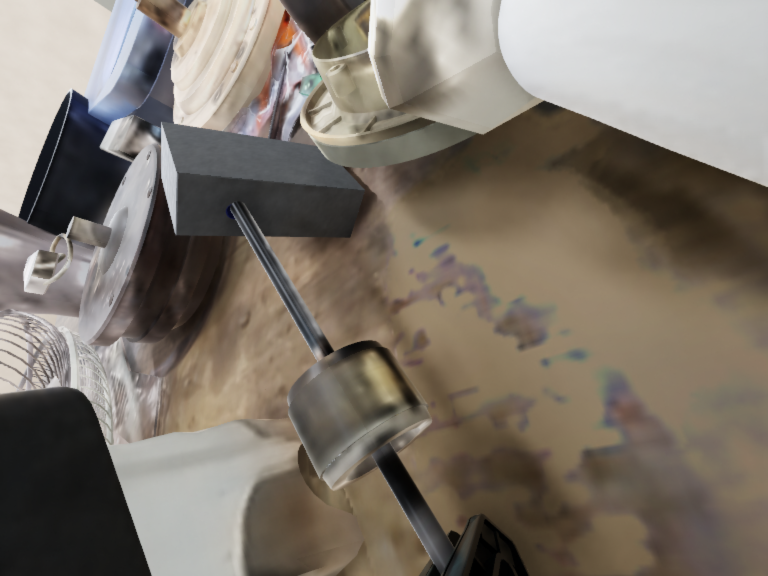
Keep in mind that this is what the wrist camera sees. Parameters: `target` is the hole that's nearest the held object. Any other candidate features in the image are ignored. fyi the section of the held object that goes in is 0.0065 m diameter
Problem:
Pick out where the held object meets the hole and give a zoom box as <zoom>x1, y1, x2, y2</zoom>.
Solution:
<zoom>170, 150, 270, 250</zoom>
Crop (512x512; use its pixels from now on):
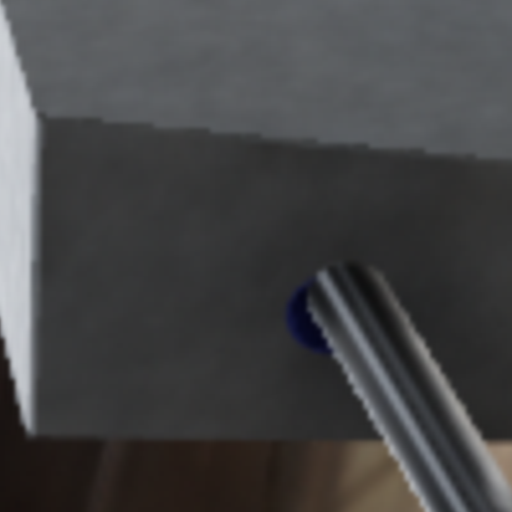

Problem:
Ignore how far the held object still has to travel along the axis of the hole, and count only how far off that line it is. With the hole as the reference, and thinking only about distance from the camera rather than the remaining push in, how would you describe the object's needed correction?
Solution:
Further from the camera

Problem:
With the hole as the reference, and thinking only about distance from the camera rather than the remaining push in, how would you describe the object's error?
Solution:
Closer to the camera than the target

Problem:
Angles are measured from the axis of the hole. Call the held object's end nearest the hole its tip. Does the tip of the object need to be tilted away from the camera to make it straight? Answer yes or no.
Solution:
yes

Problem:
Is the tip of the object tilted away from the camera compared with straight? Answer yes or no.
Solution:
no

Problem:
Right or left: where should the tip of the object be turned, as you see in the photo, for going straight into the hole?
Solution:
right

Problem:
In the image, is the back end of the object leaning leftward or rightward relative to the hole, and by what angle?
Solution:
Rightward, 4°

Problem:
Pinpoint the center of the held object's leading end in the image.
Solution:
(342, 286)

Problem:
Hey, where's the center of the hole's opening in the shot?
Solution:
(333, 314)

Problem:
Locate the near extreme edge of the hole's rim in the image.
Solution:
(317, 279)

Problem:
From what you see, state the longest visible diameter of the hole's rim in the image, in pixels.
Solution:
87 px

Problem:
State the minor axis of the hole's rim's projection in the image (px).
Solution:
73 px

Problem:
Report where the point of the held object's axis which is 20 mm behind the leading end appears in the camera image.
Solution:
(431, 436)

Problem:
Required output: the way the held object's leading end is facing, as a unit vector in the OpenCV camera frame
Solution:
[-0.54, -0.71, 0.46]

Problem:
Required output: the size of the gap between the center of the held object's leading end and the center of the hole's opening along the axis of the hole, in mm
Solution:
8 mm

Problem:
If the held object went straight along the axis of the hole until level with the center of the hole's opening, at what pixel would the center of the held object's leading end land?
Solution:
(321, 242)
